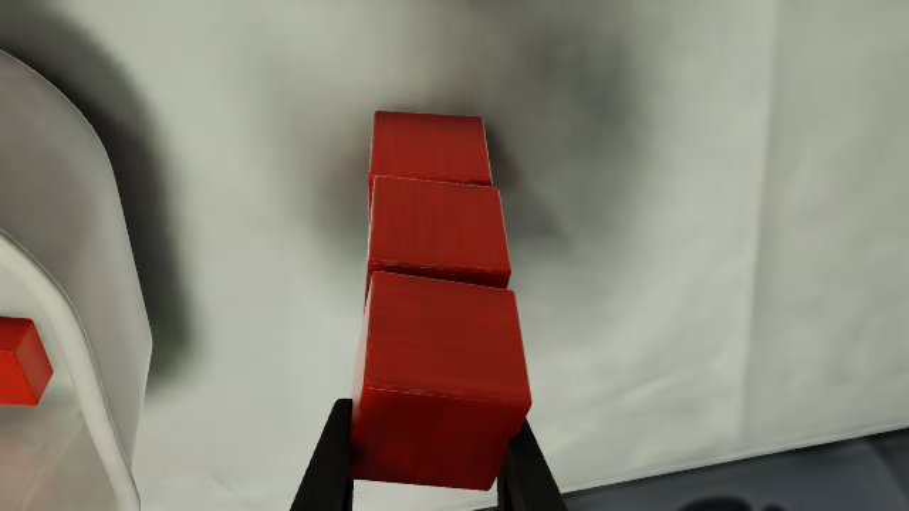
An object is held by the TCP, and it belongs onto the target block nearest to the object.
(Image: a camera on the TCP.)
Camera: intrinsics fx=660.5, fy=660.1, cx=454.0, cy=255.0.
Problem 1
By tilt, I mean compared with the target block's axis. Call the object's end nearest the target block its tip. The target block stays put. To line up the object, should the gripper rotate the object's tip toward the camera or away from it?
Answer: Rotate the tip 3° toward the camera.
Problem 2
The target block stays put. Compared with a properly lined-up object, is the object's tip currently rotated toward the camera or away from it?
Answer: The tip is rotated 3° away from the camera.
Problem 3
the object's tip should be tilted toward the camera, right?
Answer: yes
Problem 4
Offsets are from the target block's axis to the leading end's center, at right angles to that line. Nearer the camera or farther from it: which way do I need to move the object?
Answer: Nearer the camera.
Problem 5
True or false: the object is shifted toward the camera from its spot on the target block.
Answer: False
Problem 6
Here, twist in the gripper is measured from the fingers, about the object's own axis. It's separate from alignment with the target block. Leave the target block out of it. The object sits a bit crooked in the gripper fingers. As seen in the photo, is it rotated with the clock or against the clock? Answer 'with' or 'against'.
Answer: with
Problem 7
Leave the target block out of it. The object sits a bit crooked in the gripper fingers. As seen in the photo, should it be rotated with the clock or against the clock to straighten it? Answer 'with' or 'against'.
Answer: against
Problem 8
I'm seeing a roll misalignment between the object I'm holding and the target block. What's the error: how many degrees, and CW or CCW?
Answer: 4° CW
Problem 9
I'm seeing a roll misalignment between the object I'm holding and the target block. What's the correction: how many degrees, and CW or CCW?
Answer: 4° CCW
